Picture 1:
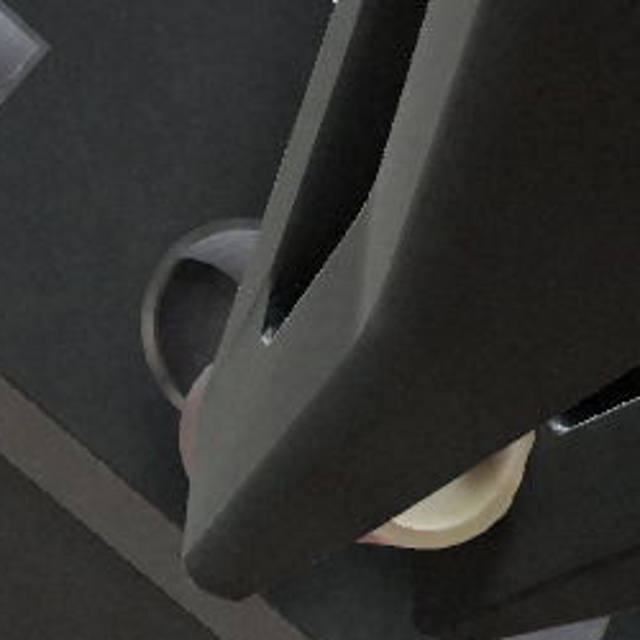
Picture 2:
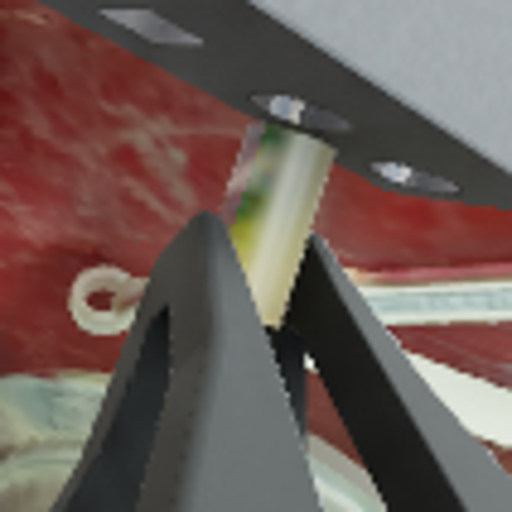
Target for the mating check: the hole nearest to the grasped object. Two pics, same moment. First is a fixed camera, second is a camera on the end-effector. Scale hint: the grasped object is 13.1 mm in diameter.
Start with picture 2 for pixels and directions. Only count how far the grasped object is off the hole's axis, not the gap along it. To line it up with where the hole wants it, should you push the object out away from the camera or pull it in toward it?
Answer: Pull in
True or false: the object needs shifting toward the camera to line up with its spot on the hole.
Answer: True
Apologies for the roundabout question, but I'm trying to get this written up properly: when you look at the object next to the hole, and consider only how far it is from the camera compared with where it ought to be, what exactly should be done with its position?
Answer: Move it closer to the camera
